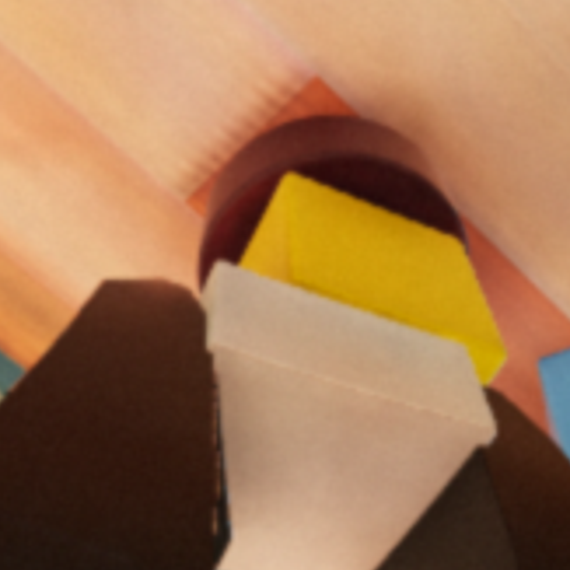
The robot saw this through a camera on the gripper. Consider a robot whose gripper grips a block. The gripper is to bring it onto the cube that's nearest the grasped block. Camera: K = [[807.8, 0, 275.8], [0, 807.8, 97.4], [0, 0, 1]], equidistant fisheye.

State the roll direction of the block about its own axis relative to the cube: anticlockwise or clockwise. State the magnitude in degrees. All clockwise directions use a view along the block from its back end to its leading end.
anticlockwise, 1 deg
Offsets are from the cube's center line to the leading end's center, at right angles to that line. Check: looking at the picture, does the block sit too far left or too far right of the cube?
Too far left
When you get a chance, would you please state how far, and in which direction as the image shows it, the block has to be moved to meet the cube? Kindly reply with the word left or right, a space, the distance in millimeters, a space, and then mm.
right 7 mm
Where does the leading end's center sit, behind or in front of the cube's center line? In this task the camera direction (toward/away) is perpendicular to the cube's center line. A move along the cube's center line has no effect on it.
in front
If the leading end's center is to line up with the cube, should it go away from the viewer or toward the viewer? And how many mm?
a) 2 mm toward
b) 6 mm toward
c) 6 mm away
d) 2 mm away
c
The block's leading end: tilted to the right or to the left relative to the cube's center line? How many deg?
left, 1 deg
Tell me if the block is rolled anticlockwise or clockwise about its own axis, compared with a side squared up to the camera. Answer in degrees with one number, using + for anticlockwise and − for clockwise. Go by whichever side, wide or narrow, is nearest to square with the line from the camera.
-27
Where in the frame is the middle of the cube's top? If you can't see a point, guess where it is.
[350, 409]
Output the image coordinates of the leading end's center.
[290, 403]
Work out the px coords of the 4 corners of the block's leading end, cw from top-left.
[217, 256], [467, 343], [348, 515], [125, 450]
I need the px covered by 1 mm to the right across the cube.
8.5
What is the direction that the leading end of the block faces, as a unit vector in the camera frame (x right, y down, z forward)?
[-0.02, -0.31, 0.95]
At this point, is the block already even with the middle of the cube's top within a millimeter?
no
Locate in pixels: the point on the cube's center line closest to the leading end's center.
[353, 438]
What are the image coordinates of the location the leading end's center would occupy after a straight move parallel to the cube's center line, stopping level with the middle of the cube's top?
[289, 374]
